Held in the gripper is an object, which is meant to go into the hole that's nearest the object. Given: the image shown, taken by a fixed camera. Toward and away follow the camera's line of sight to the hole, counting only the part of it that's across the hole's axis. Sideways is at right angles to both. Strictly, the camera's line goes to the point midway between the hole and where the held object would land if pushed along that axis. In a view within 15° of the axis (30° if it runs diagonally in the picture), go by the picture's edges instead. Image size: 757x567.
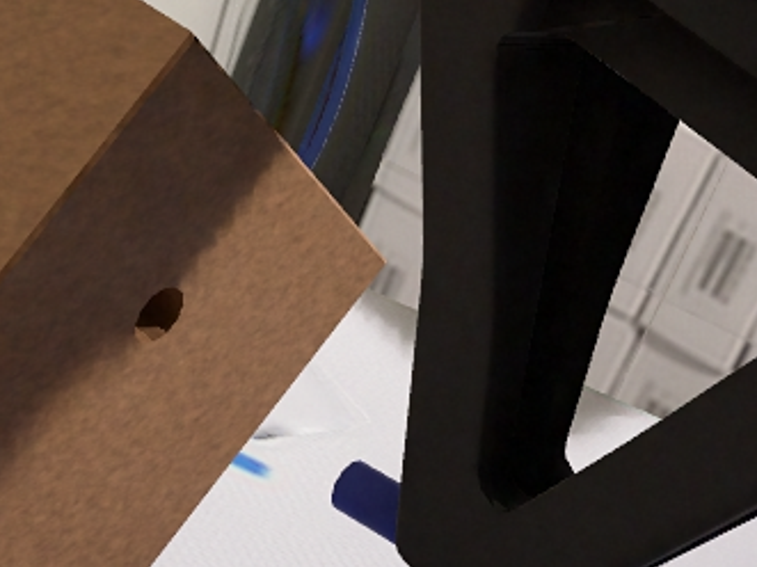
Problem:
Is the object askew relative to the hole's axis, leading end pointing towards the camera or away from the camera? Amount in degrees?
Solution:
away, 4.2 deg
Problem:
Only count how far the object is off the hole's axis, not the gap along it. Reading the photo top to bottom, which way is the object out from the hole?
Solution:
Toward the bottom
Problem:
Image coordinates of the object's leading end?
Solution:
(349, 485)
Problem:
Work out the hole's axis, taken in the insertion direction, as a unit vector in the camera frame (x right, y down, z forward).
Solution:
[-0.64, -0.45, 0.62]
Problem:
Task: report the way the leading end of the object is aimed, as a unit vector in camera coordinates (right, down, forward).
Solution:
[-0.68, -0.32, 0.66]
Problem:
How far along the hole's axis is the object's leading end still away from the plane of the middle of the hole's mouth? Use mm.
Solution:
33.3 mm
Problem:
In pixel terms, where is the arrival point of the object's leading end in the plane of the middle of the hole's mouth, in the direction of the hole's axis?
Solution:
(147, 325)
